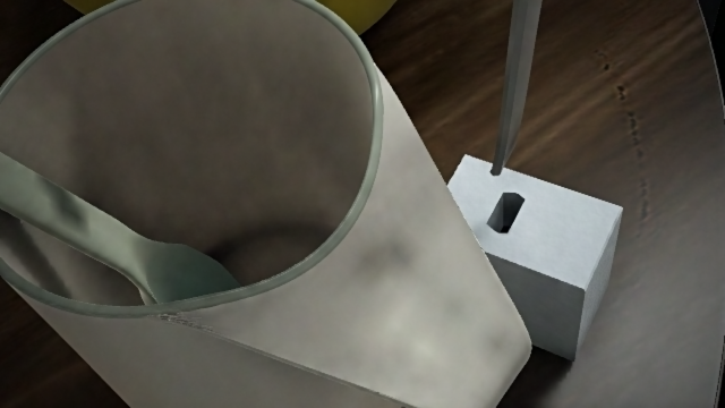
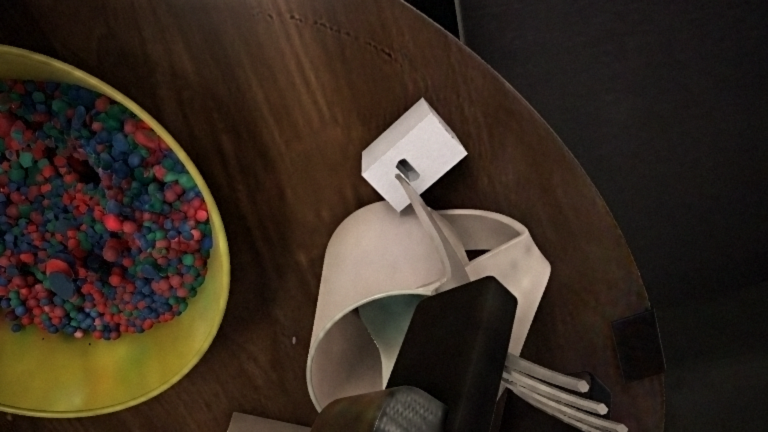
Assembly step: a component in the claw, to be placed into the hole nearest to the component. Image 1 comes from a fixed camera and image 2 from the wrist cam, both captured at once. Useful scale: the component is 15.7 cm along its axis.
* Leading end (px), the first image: (502, 161)
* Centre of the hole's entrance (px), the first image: (505, 212)
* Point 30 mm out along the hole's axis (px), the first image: (505, 136)
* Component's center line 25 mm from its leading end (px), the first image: (511, 95)
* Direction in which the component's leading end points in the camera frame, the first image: [0.06, 0.51, 0.86]
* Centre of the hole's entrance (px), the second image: (407, 170)
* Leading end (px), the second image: (403, 181)
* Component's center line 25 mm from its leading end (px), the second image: (413, 198)
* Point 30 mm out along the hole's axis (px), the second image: (413, 193)
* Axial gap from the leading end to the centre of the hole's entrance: 16.7 mm
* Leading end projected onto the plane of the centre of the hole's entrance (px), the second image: (400, 169)
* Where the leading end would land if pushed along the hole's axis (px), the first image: (502, 201)
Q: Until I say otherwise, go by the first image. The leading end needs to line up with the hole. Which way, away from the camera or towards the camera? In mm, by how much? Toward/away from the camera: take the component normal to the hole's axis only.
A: 3.2 mm towards
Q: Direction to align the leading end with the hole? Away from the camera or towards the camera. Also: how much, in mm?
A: 3.2 mm towards
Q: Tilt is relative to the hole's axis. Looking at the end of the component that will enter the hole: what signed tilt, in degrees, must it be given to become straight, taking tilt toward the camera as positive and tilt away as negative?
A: 4°
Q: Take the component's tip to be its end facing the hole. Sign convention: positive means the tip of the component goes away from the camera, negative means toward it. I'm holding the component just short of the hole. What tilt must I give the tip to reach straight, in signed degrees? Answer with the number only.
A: -4
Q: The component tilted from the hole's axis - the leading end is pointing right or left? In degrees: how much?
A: 5 deg left
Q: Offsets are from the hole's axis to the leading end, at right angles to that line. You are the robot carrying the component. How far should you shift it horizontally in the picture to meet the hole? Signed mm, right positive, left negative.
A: +0.8 mm
